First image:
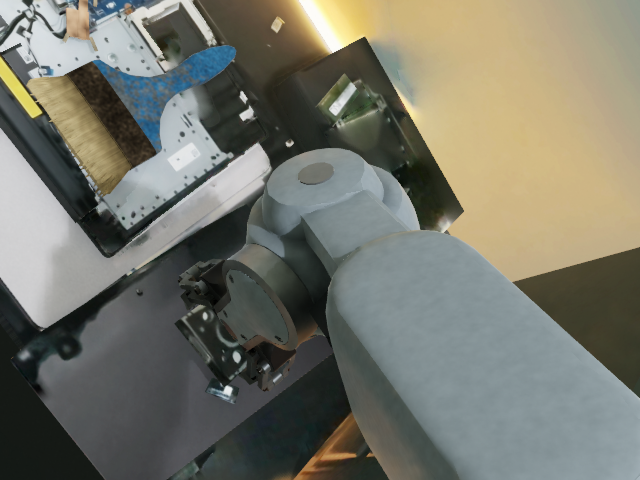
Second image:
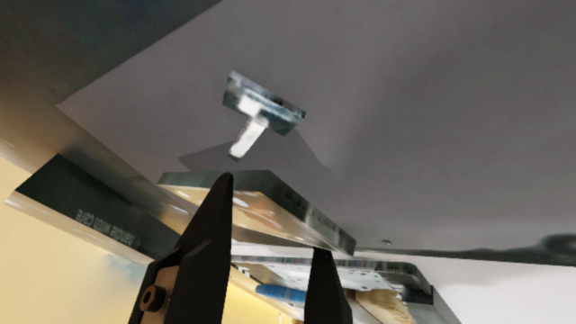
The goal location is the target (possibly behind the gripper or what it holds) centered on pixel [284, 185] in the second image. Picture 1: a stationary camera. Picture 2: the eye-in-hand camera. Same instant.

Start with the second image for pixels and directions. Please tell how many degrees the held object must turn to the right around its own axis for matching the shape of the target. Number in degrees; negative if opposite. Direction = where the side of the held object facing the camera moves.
4.3
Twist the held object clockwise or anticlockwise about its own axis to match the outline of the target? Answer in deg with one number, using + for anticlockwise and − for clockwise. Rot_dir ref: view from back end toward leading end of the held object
-4.3
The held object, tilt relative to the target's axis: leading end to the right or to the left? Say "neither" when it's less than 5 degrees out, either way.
neither
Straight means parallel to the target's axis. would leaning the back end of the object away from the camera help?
no
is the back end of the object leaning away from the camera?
yes
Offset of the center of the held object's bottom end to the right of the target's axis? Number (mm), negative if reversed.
-13.8
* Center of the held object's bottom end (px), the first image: [231, 329]
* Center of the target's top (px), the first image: [210, 330]
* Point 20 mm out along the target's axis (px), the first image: [219, 326]
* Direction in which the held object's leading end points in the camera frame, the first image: [-0.57, 0.46, 0.68]
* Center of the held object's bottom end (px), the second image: [250, 202]
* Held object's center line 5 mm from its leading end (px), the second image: [246, 211]
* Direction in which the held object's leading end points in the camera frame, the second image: [0.34, -0.85, 0.40]
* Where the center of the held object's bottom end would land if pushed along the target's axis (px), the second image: [261, 177]
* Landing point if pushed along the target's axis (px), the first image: [223, 332]
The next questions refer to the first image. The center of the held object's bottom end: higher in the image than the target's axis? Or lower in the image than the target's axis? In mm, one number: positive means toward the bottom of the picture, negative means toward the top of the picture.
6.1
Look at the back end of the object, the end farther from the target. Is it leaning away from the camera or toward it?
Away
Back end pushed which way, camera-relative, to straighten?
Toward the camera.
